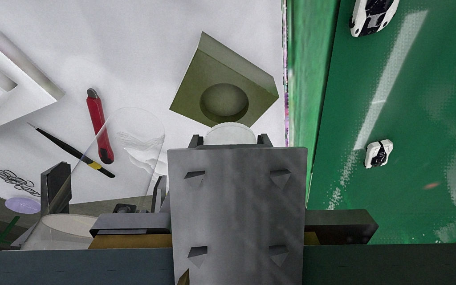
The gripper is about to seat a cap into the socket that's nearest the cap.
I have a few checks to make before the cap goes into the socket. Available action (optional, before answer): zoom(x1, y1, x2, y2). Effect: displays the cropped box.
zoom(150, 30, 280, 160)
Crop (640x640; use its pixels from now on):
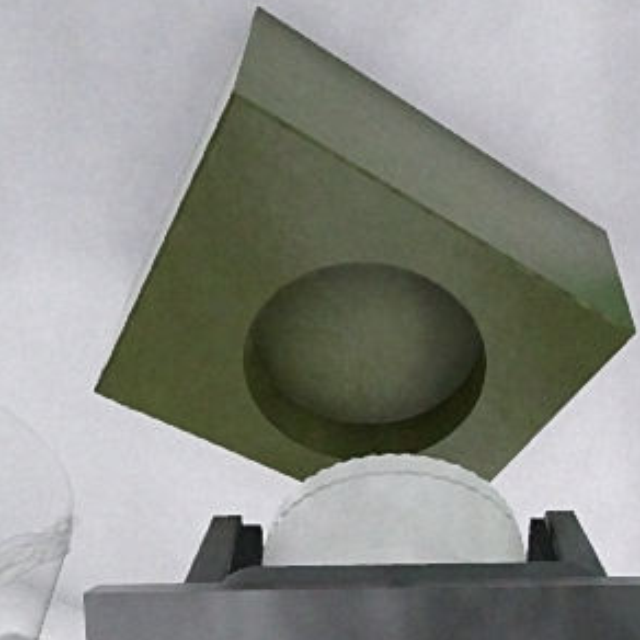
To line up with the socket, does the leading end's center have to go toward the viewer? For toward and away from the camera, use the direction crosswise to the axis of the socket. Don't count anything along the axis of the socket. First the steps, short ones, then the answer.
Leading end at (393, 548), socket at (364, 371)
Gap along the axis ≈ 36.7 mm
Pushed straight in, it lands at (394, 395)
Its miss has a component of 23.1 px away from the viewer
Scale that way ≈ 4.55 px/mm
Offset = 23.1 / 4.55 = 5.1 mm
So: yes
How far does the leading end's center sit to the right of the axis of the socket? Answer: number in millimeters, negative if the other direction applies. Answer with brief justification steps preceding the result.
Leading end at (393, 548), socket at (364, 371)
Gap along the axis ≈ 36.7 mm
Pushed straight in, it lands at (394, 395)
Its miss has a component of 30.1 px to the right
Scale that way ≈ 5.66 px/mm
Offset = 30.1 / 5.66 = 5.3 mm
So: +5.3
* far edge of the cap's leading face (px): (390, 626)
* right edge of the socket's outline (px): (485, 374)
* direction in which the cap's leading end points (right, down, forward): [-0.01, -0.74, 0.67]
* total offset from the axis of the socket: 7.4 mm
